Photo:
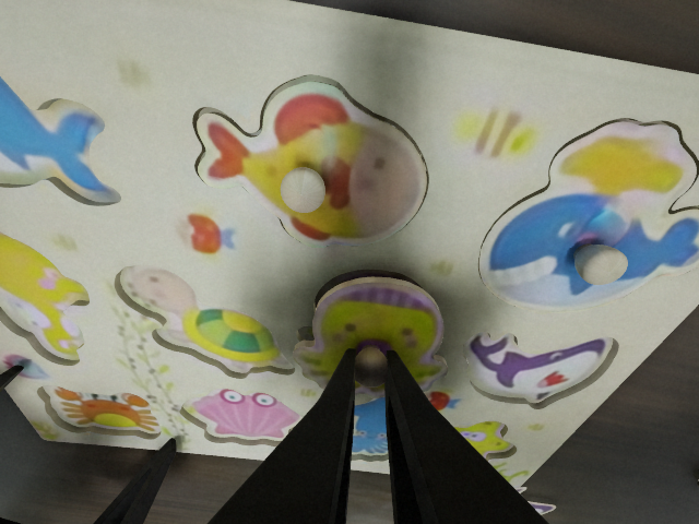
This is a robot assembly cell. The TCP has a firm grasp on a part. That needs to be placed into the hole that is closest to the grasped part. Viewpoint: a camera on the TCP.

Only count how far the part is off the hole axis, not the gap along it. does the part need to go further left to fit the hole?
yes
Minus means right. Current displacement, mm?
-1.2 mm
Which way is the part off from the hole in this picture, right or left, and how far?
Right, 1.2 mm
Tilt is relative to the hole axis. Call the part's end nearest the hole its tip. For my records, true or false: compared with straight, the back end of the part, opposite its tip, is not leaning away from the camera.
True
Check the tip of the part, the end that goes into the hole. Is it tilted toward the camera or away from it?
Away from it
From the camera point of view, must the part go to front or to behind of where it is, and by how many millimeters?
To behind, 4.9 mm
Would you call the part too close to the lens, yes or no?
Yes
